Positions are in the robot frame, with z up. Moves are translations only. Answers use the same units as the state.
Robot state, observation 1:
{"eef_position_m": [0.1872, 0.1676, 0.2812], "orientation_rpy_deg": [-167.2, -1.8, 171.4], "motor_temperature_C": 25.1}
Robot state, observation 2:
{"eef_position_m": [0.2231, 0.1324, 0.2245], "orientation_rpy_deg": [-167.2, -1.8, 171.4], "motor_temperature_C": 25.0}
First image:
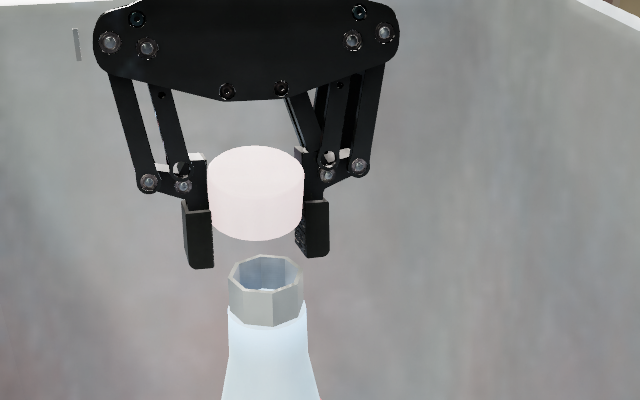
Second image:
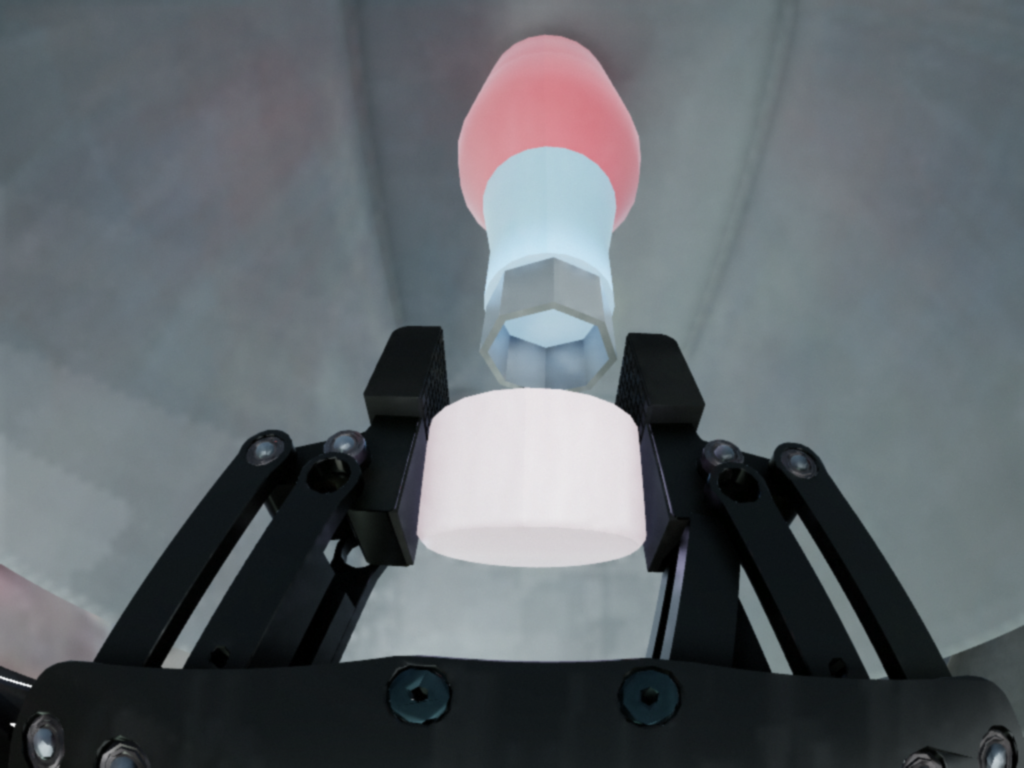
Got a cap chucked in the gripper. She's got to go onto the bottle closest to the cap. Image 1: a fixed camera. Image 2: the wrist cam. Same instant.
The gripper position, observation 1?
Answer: [0.1872, 0.1676, 0.2812]
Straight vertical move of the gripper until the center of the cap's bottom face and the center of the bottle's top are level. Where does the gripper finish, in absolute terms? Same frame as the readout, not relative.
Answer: [0.2231, 0.1324, 0.2037]
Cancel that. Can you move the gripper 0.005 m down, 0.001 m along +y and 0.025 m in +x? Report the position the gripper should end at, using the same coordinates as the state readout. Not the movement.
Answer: [0.2481, 0.1334, 0.2195]
